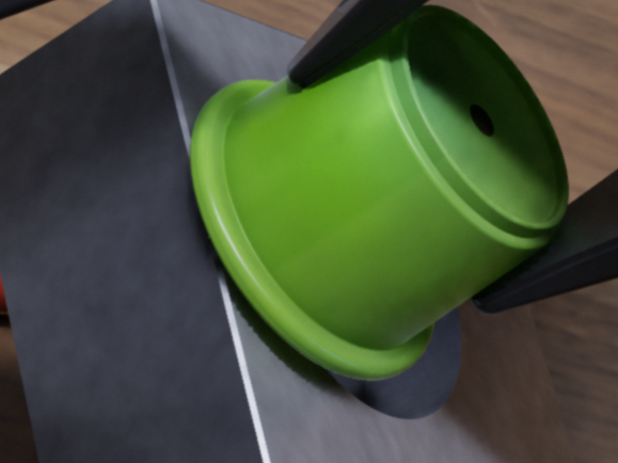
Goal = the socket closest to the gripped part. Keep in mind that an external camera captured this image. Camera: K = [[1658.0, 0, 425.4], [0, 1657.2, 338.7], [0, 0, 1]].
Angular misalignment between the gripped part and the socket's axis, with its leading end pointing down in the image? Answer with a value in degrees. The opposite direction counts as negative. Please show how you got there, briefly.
Leading end at (312, 231)
30 mm back along its center line: (461, 133)
If it were straight, that would be at (471, 149)
The difference has a component of 18.7 px up in the image
At about 7.01 px/mm, that's 18.7 / 7.01 = 2.7 mm
Its tail end leans asin(2.7 / 30) = 5° that way, so its leading end points down in the image
=> 5
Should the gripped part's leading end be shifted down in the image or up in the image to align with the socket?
Down
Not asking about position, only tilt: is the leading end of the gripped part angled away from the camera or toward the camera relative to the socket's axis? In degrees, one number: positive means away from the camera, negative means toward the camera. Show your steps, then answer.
If it were straight, the gripped part would be seen about 59° from end-on
It's seen about 58° from end-on
Its tail end leans 59 - 58 = 1° toward the camera, so its leading end points away from the camera
=> 1
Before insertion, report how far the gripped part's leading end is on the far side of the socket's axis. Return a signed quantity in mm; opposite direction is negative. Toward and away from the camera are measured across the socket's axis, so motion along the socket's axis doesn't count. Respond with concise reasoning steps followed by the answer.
Leading end at (312, 231), socket at (364, 265)
Gap along the axis ≈ 3.0 mm
Pushed straight in, it lands at (298, 239)
Its miss has a component of 46.9 px toward the camera
Scale that way ≈ 3.3 px/mm
Offset = 46.9 / 3.3 = 14.2 mm
=> -14.2
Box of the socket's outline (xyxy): [253, 117, 460, 418]
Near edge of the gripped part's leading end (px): (225, 273)
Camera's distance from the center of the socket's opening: 26.7 cm
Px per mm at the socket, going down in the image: 6.2
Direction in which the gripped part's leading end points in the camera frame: [-0.74, 0.43, 0.51]
